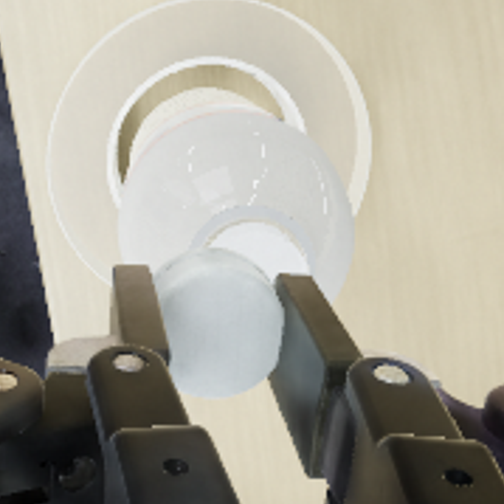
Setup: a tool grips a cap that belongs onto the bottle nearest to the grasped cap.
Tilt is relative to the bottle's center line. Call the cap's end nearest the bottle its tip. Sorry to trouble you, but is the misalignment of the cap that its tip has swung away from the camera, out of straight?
No

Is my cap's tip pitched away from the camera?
No.

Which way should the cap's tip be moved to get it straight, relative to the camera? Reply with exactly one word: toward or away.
away

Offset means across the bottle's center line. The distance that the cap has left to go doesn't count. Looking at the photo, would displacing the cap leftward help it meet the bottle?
No
